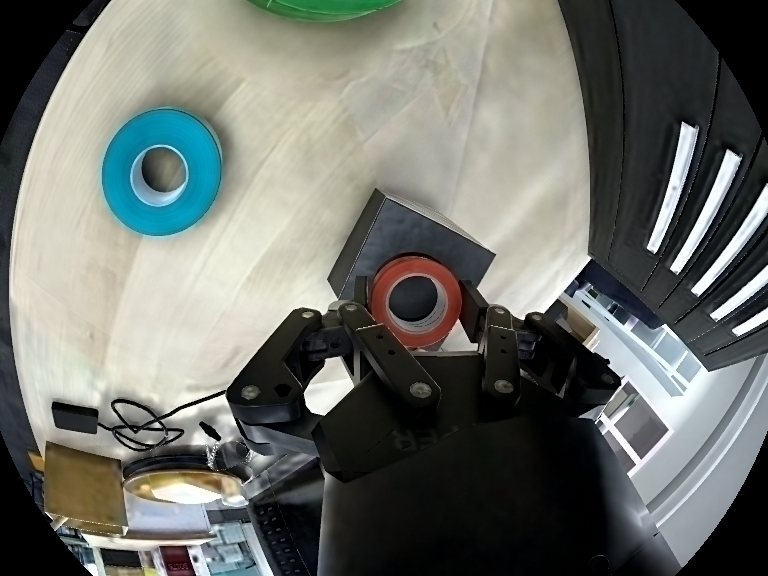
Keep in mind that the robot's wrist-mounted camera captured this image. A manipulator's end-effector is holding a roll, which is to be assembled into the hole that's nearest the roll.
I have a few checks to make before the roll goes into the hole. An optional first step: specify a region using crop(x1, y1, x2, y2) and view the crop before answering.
crop(320, 210, 470, 360)
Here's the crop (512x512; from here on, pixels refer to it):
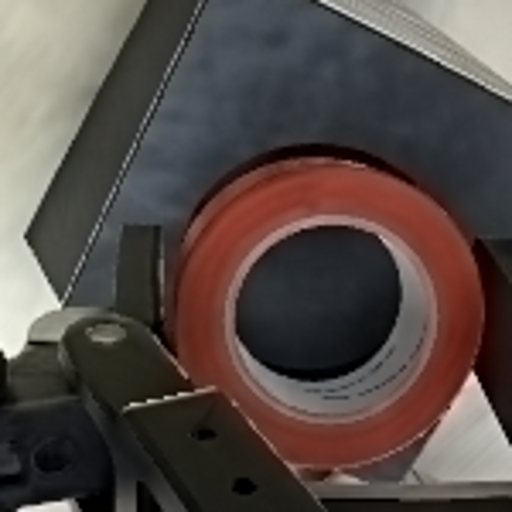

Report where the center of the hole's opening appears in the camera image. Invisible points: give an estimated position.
[314, 274]

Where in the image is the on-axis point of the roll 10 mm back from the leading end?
[323, 308]

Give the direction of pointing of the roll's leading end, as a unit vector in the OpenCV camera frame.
[-0.05, -0.17, 0.98]

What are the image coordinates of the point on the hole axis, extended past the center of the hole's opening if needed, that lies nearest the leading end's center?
[320, 300]

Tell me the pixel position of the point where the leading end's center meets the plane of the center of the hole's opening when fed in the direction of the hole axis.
[309, 270]

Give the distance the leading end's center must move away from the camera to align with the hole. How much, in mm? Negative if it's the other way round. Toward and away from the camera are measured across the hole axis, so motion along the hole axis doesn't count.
1.1

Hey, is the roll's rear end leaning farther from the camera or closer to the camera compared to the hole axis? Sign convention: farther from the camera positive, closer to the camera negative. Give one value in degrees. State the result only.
-9

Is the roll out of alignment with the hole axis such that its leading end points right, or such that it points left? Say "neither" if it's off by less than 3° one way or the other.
left

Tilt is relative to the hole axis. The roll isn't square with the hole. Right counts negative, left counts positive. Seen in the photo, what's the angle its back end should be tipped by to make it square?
6°
